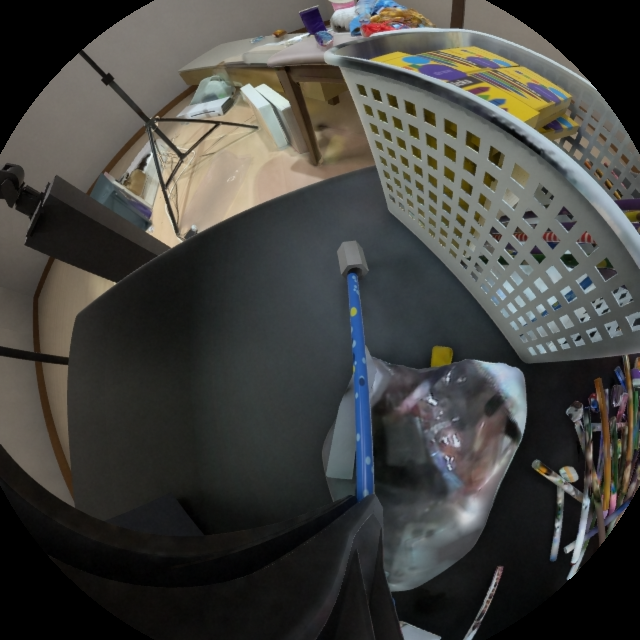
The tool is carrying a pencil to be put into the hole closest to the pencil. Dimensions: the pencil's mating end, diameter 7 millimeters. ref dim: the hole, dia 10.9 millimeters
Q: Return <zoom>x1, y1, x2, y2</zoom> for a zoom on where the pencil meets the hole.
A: <zoom>290, 230, 390, 330</zoom>
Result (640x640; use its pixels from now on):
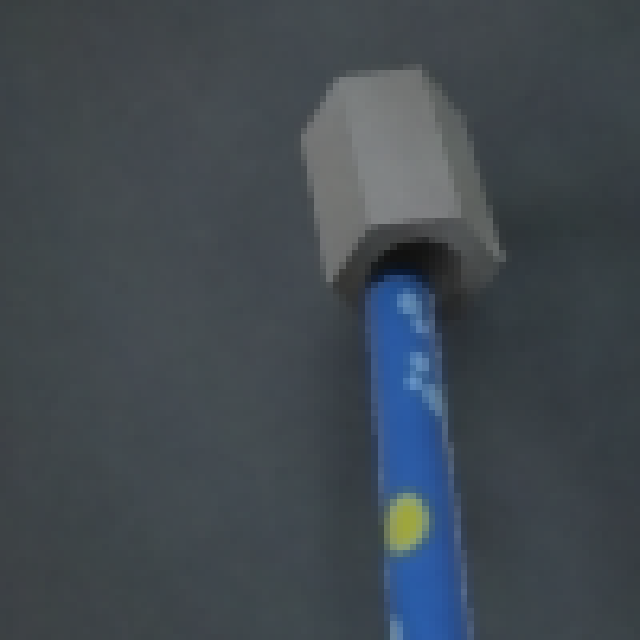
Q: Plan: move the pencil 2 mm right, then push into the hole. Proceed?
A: No. Tilt the pencil's tail end 4° right and 9° farther from the camera, pivoting on its leading end. Then make that move, and guide it straight in.
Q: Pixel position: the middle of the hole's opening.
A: [416, 274]
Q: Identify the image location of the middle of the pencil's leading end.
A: [398, 300]
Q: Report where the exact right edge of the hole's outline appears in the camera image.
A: [465, 264]
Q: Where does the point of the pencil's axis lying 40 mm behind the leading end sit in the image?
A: [425, 580]
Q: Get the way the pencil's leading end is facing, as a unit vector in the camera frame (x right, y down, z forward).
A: [0.03, -0.75, 0.66]
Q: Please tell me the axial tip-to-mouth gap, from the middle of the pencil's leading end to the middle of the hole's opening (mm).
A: 3 mm
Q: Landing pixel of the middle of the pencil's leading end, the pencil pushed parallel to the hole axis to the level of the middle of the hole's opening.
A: [395, 282]
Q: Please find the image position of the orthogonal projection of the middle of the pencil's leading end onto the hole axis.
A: [420, 292]
